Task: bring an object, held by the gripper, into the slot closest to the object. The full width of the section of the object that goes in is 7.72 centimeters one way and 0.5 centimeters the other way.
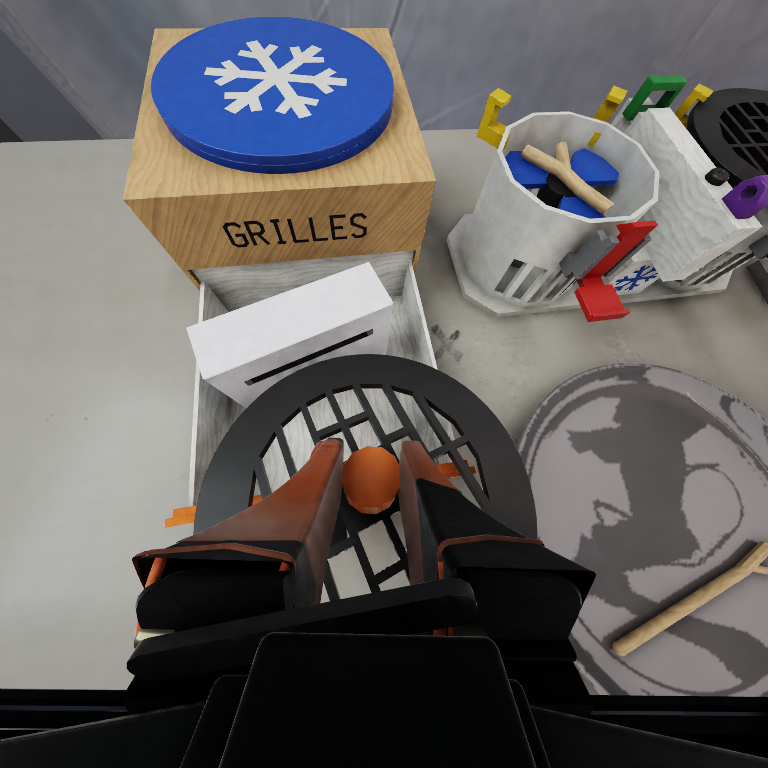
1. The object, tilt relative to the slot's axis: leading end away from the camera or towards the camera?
Away
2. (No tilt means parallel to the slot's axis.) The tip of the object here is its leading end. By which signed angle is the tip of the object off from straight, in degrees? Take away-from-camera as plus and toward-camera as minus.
+10°
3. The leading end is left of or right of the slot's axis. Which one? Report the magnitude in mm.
Left, 0.3 mm
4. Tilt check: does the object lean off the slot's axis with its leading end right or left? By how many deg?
Right, 1°
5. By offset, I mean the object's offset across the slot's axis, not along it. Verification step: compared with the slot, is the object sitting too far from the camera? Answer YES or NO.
NO
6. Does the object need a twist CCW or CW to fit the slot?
It needs a 5° twist CCW.
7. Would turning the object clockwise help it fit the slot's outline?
No.
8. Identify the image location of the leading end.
[316, 365]
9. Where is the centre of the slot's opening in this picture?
[312, 356]
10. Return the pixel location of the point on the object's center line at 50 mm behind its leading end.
[350, 440]
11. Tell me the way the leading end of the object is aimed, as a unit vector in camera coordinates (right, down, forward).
[-0.44, -0.78, 0.45]
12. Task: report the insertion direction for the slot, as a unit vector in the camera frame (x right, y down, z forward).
[-0.45, -0.85, 0.28]
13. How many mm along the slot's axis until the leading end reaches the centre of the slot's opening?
14.5 mm
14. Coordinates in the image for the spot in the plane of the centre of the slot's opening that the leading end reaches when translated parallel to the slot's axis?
[306, 344]
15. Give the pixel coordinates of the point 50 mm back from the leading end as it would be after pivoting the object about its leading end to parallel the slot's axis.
[353, 443]
